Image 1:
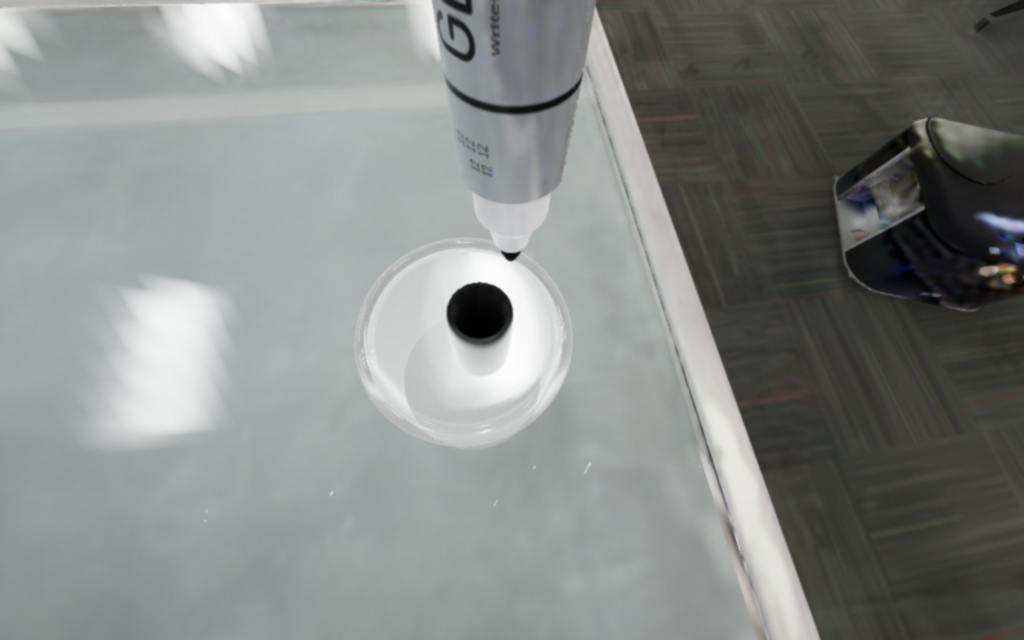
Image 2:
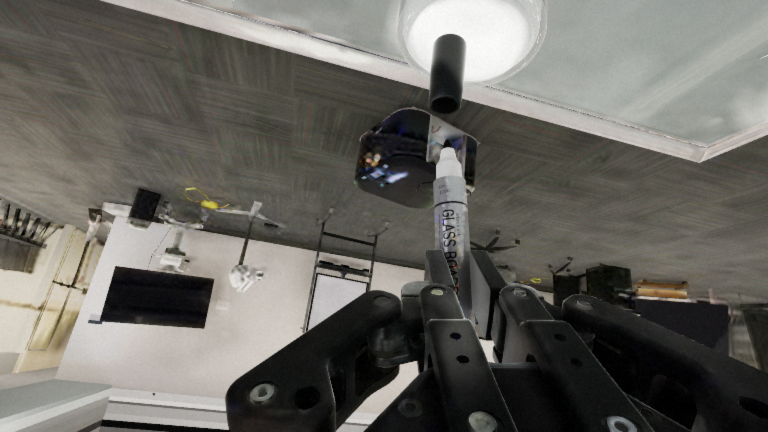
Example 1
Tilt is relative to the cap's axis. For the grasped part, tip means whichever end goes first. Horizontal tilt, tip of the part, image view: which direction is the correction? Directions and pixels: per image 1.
Left
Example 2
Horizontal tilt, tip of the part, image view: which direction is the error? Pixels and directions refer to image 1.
Right
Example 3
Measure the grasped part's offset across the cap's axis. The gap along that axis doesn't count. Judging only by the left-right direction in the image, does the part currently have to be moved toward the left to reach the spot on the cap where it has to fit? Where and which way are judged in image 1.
Yes
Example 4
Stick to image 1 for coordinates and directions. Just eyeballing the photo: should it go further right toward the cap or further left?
It should go further left.
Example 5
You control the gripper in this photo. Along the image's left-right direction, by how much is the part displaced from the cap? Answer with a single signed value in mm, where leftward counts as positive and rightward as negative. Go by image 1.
-6 mm
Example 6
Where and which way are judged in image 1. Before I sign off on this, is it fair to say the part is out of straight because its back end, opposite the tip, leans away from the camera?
Yes
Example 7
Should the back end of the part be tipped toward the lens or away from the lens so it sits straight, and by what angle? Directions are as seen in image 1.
Toward the lens, 5°
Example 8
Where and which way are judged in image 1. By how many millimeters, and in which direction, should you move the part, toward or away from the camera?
7 mm toward the camera
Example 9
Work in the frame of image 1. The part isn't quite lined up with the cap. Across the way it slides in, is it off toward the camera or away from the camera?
away
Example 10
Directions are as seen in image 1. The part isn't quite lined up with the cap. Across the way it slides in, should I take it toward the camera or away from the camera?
toward
